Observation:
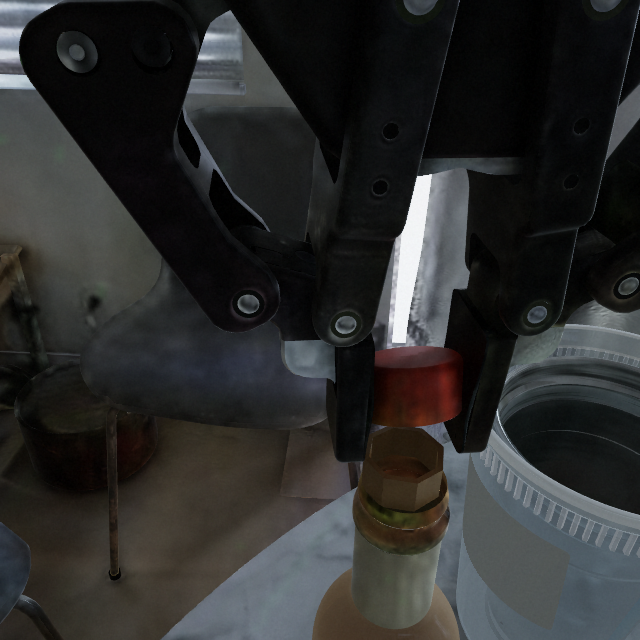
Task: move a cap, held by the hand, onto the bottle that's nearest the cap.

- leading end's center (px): (410, 409)
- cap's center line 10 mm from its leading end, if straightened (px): (414, 376)
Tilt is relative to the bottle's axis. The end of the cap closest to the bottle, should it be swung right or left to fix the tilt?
It should be swung left.
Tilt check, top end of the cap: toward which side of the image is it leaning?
Left
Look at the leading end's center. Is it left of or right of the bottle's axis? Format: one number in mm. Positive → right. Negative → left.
+0.3
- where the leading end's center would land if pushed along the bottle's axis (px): (405, 449)
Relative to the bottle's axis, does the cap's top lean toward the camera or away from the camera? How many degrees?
away, 21 deg
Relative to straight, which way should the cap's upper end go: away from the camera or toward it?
Its upper end should go toward the camera.
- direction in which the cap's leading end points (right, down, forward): [0.06, 0.98, 0.16]
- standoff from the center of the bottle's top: 13.1 mm
